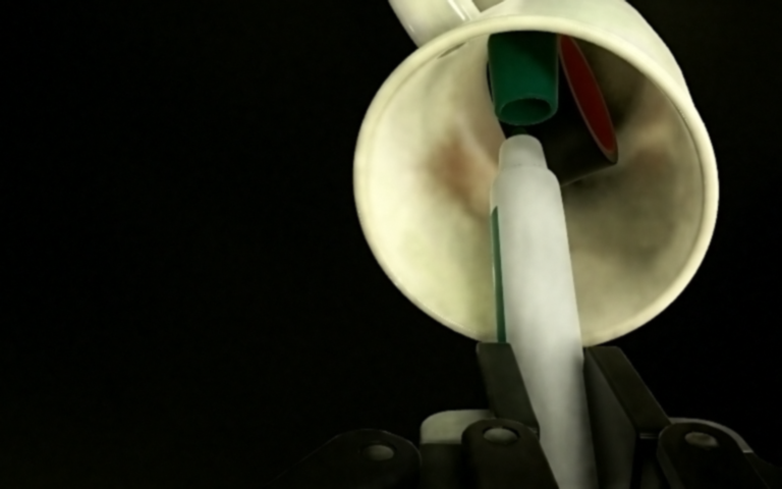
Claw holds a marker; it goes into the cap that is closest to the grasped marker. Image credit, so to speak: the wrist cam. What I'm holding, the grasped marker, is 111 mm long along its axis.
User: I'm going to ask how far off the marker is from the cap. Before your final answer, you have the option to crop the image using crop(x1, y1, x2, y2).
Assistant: crop(390, 90, 640, 340)
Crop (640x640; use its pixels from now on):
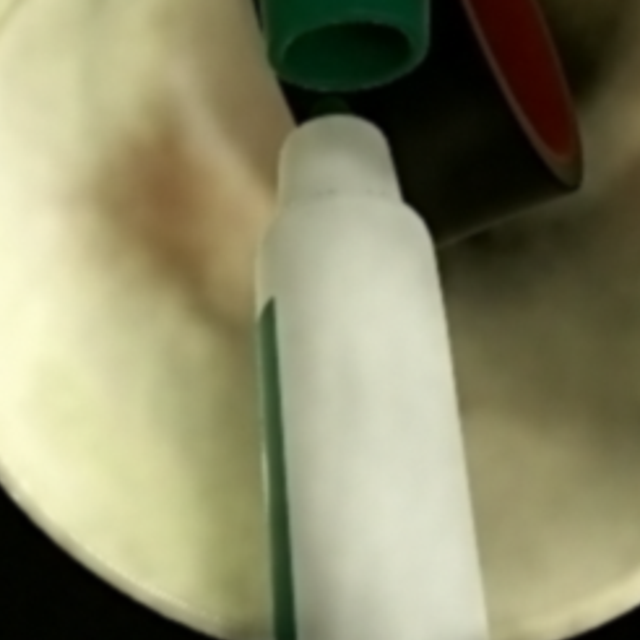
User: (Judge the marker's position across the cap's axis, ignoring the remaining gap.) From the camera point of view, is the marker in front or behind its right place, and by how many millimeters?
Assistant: Behind, 4 mm
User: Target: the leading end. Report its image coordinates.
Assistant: (329, 106)
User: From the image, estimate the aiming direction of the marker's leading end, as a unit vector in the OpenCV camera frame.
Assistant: [0.04, -0.76, 0.64]
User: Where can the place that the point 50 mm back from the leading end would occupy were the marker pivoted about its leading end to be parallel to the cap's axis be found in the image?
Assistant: (338, 564)
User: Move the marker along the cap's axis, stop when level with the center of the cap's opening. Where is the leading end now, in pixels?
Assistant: (328, 73)
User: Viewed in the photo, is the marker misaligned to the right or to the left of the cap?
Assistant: Left
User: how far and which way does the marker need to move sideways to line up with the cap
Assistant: 2 mm right
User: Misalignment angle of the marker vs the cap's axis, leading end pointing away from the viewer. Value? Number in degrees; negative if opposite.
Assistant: 19
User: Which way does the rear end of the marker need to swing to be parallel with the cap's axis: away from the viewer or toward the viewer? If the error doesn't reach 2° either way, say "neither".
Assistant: Away
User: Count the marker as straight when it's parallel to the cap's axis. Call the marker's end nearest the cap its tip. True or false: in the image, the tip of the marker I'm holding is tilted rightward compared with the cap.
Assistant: False
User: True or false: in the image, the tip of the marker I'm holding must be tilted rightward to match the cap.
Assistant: True
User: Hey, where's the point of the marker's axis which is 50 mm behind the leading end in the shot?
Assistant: (365, 482)
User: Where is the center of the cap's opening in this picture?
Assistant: (347, 54)
